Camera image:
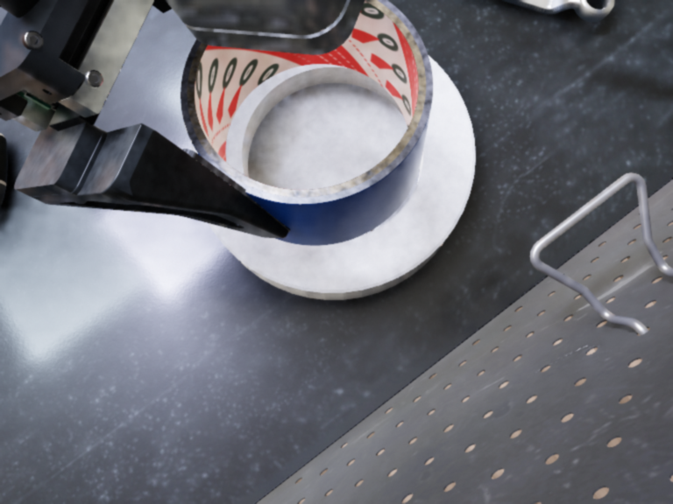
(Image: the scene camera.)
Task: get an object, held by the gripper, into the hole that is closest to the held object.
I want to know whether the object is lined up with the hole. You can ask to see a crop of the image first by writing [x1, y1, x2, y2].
[120, 0, 510, 390]
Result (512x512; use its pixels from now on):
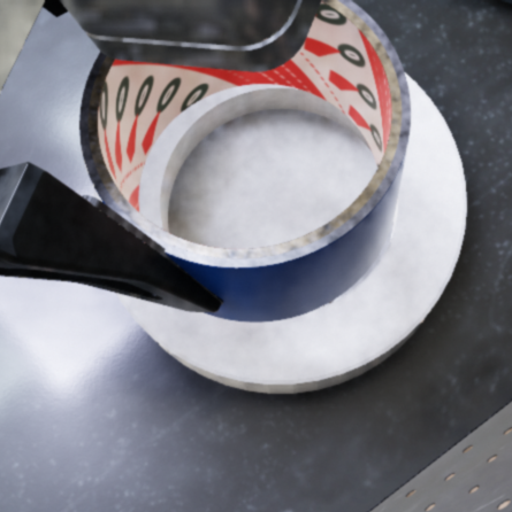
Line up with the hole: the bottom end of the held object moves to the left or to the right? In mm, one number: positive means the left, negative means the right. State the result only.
-6.2
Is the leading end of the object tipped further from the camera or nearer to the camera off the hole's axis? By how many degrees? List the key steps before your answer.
If it were straight, the object would be seen about 20° from end-on
It's seen about 25° from end-on
Its back end leans 25 - 20 = 5° further from the camera, so its leading end points nearer to the camera
Final answer: nearer, 5°
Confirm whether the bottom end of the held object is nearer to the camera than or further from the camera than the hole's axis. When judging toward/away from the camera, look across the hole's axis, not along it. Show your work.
Leading end at (258, 191), hole at (278, 198)
Gap along the axis ≈ 40.2 mm
Pushed straight in, it lands at (265, 230)
Its miss has a component of 29.9 px nearer to the camera
Scale that way ≈ 2.71 px/mm
Offset = 29.9 / 2.71 = 11.0 mm
Final answer: nearer
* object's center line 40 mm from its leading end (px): (246, 126)
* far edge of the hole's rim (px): (264, 88)
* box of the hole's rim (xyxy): [160, 88, 397, 314]
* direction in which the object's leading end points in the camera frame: [0.05, 0.26, 0.96]
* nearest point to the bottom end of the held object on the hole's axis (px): (274, 154)
